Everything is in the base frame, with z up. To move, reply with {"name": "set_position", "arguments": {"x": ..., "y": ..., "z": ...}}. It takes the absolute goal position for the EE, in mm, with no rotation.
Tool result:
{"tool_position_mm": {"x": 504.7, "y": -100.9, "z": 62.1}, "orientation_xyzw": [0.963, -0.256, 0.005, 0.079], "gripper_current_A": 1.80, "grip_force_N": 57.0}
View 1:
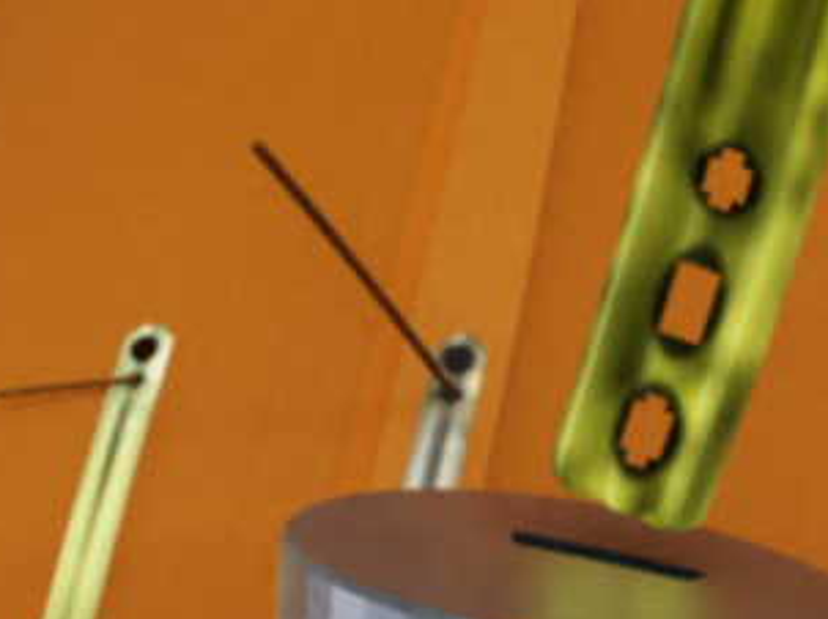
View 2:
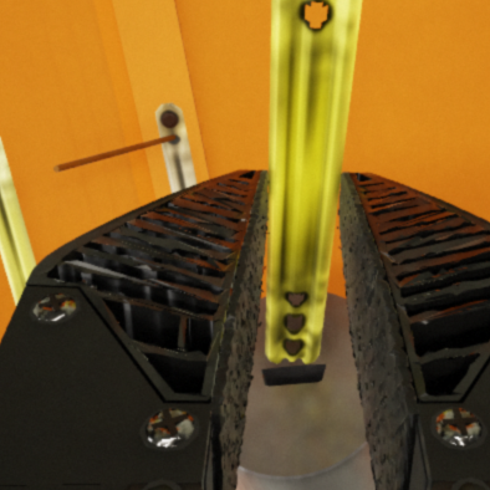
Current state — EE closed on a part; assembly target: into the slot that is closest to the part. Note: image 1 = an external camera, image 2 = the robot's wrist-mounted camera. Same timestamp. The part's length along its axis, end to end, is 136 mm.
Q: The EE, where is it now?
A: {"x": 504.7, "y": -100.9, "z": 62.1}
